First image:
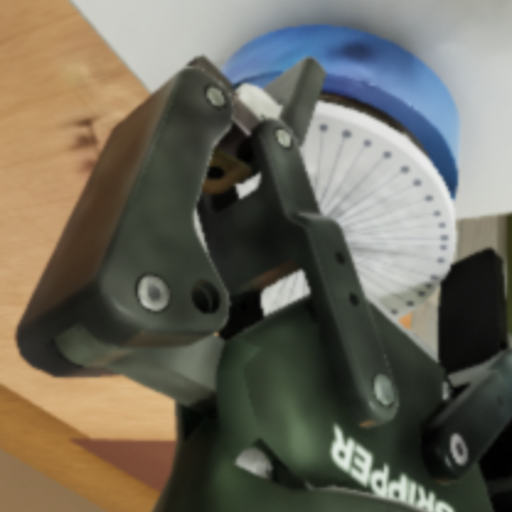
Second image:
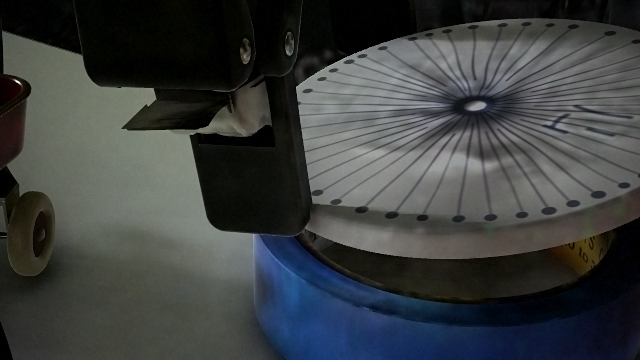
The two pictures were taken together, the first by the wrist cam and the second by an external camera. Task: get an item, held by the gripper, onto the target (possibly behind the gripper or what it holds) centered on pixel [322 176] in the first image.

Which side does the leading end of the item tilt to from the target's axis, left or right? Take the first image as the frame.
left

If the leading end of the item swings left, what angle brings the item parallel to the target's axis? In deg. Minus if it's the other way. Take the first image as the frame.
-2

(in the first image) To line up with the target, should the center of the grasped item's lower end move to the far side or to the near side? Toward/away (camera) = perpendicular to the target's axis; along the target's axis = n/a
near side

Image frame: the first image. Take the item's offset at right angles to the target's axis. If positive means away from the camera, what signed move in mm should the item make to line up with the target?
-5.2 mm

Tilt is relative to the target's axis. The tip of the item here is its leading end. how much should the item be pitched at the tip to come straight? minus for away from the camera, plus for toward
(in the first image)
+11°

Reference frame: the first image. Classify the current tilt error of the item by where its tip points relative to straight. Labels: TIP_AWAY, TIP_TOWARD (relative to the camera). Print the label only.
TIP_AWAY

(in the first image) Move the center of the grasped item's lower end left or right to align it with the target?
right

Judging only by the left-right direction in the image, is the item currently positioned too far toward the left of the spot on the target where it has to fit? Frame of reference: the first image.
Yes
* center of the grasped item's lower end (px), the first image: [304, 225]
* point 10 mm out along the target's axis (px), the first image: [317, 196]
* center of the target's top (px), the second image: [453, 211]
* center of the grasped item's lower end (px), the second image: [483, 136]
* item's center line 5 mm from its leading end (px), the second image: [481, 117]
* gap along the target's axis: 19.7 mm
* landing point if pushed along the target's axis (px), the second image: [476, 211]
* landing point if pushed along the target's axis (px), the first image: [315, 183]

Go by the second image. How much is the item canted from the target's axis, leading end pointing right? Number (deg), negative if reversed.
+10

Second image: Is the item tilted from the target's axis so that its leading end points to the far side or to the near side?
far side

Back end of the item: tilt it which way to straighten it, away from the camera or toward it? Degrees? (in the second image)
Away from the camera, 4°
